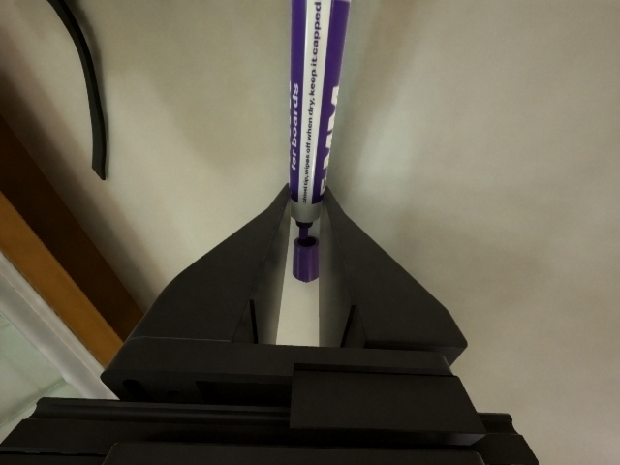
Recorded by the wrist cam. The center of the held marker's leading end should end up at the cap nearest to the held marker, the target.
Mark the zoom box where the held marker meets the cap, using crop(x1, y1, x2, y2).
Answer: crop(260, 170, 360, 270)
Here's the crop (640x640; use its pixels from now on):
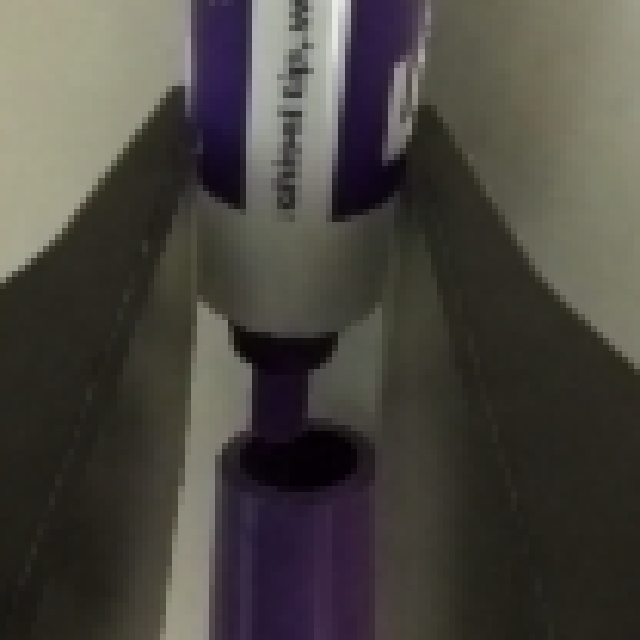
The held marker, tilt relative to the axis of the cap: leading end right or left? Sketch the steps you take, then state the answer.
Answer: Leading end at (276, 438)
30 mm back along its center line: (297, 159)
If it were straight, that would be at (274, 115)
The difference has a component of 22.6 px right
At about 12.95 px/mm, that's 22.6 / 12.95 = 1.7 mm
Its back end leans asin(1.7 / 30) = 3° that way, so its leading end points left
Final answer: Left
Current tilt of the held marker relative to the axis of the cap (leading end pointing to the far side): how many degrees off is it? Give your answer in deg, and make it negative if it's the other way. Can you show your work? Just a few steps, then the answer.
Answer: If it were straight, the held marker would be seen about 59° from end-on
It's seen about 44° from end-on
Its back end leans 59 - 44 = 15° to the near side, so its leading end points to the far side
Final answer: 15
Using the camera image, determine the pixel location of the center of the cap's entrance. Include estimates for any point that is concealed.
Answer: (299, 457)
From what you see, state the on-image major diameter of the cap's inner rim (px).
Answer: 120 px
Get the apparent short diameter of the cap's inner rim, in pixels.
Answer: 64 px
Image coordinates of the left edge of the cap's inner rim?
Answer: (238, 457)
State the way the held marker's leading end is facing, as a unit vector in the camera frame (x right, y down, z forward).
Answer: [-0.07, 0.72, 0.69]
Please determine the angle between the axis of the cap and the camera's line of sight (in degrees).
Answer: 58 deg
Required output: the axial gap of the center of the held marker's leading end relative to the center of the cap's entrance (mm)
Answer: 3.4 mm
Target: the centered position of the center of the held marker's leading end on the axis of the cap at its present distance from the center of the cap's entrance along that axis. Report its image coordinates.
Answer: (299, 426)
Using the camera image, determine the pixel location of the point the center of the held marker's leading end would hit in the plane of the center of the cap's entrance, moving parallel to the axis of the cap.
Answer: (276, 470)
